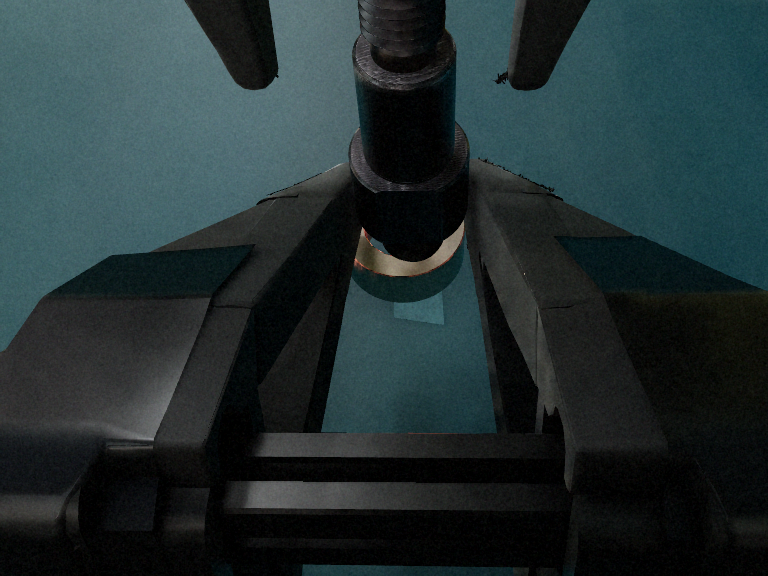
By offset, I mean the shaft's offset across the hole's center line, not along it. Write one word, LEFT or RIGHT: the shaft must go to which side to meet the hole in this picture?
LEFT
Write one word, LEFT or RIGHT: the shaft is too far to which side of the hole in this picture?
RIGHT
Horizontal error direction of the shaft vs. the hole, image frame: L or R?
R
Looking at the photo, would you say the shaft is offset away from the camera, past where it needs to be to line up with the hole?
No
